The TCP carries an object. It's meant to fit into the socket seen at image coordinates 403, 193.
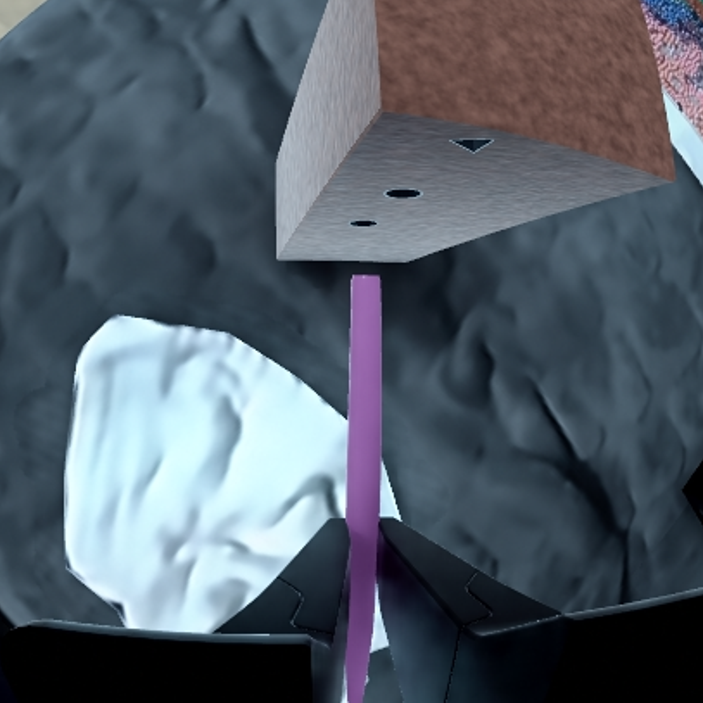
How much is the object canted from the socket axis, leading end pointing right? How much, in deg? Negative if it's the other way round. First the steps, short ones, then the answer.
Leading end at (365, 275)
50 mm back along its center line: (362, 519)
If it were straight, that would be at (365, 530)
The difference has a component of 3.9 px left
At about 4.82 px/mm, that's 3.9 / 4.82 = 0.8 mm
Its back end leans asin(0.8 / 50) = 1° that way, so its leading end points right
=> 1

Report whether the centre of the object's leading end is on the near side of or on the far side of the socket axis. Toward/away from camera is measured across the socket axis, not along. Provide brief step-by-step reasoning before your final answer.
Leading end at (365, 275), socket at (403, 193)
Gap along the axis ≈ 18.1 mm
Pushed straight in, it lands at (363, 182)
Its miss has a component of 11.4 px to the near side
Scale that way ≈ 1.38 px/mm
Offset = 11.4 / 1.38 = 8.3 mm
=> near side

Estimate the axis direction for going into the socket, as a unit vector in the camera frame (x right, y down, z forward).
[-0.01, -0.98, -0.21]

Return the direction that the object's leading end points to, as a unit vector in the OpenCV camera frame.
[-0.01, -0.95, -0.31]
